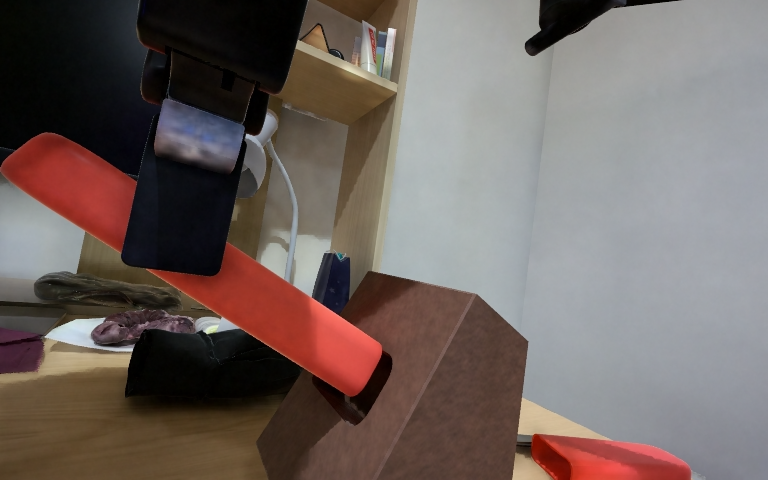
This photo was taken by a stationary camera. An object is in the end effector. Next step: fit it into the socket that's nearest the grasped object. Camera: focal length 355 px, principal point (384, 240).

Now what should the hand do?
Turn the object 6° clockwise, as seen from its tail end. Shift the object 3 mm down in the image and 3 mm toward the camera. Then guide it straight in.
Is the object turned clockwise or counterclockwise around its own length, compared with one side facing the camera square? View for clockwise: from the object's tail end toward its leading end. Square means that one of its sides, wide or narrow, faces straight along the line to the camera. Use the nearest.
Counterclockwise
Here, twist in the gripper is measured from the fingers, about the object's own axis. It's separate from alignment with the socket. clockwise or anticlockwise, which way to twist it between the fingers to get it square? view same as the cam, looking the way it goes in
clockwise
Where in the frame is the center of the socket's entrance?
(348, 370)
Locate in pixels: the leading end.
(345, 359)
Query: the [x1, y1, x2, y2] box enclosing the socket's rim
[308, 325, 399, 434]
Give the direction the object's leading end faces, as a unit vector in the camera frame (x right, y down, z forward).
[0.69, 0.60, 0.40]
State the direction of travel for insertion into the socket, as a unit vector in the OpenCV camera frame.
[0.69, 0.60, 0.41]
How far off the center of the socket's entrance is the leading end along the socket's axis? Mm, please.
2 mm
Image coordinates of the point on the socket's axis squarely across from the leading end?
(344, 368)
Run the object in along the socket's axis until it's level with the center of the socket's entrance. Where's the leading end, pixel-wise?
(349, 361)
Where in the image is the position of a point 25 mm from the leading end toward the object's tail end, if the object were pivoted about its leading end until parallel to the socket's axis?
(294, 327)
